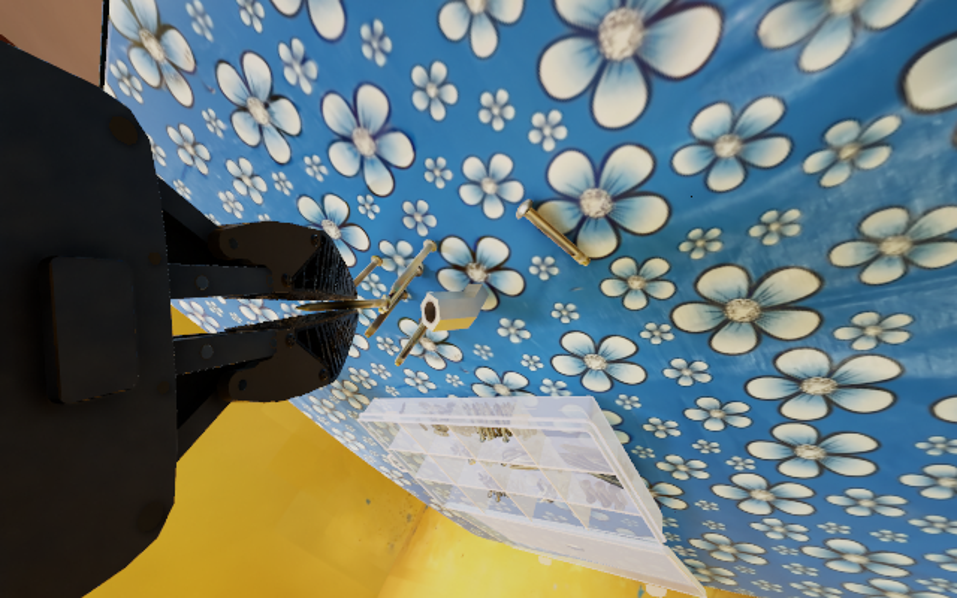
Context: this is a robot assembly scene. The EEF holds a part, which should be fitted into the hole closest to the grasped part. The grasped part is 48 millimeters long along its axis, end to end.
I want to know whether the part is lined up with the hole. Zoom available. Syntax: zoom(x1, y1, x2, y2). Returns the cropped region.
zoom(300, 200, 450, 350)
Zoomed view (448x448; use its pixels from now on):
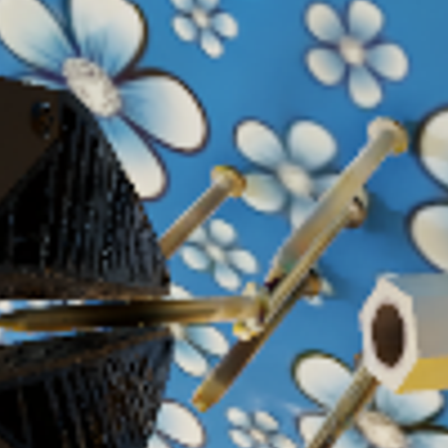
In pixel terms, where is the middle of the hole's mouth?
(388, 335)
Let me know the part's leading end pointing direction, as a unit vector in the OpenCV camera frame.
[0.83, -0.05, 0.56]
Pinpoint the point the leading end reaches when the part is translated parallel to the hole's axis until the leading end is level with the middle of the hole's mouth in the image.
(390, 299)
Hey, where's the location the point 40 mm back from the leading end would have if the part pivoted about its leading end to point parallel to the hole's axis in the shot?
(39, 316)
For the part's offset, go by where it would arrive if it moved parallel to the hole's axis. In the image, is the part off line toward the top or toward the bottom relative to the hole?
Toward the top
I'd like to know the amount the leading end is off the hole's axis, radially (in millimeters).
7.3 mm
